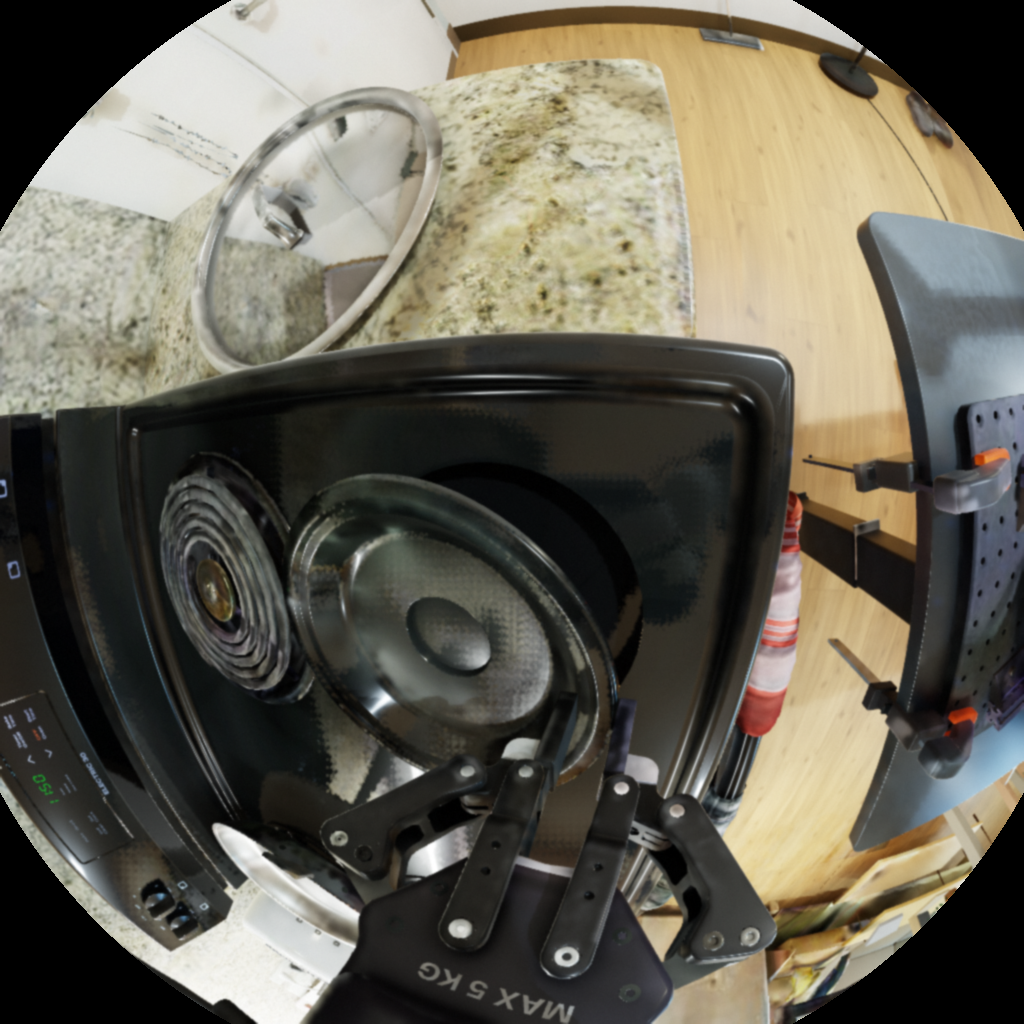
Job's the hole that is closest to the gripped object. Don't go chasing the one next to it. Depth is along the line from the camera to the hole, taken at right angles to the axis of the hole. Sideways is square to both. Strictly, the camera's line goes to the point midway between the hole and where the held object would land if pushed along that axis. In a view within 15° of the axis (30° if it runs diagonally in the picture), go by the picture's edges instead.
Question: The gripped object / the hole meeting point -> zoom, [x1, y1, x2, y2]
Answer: [180, 300, 780, 900]
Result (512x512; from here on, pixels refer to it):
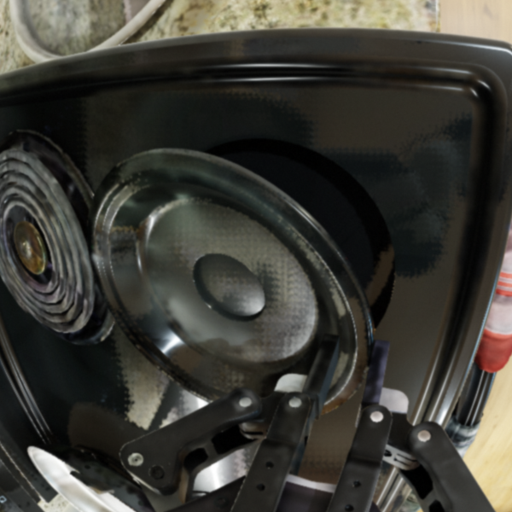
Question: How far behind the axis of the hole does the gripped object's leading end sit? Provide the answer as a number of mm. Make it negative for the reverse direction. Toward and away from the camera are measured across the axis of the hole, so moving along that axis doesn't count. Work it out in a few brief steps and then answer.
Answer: Leading end at (230, 285), hole at (261, 270)
Gap along the axis ≈ 17.5 mm
Pushed straight in, it lands at (241, 273)
Its miss has a component of 15.4 px away from the viewer
Scale that way ≈ 1.27 px/mm
Offset = 15.4 / 1.27 = 12.1 mm
Final answer: 12.1
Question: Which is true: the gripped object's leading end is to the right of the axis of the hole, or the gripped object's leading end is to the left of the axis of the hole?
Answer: left
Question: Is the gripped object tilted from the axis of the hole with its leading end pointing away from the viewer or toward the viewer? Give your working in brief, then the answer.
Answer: Leading end at (230, 285)
30 mm back along its center line: (206, 313)
If it were straight, that would be at (209, 308)
The difference has a component of 6.8 px away from the viewer
At about 1.3 px/mm, that's 6.8 / 1.3 = 5.2 mm
Its tail end leans asin(5.2 / 30) = 10° that way, so its leading end points toward the viewer
Final answer: toward
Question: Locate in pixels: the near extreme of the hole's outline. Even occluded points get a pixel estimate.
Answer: (345, 169)
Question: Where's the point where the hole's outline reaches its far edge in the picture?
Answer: (202, 338)
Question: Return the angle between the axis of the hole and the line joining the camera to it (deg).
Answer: 31
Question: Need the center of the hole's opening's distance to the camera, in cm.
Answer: 22.6 cm
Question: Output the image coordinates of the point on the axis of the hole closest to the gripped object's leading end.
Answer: (252, 282)
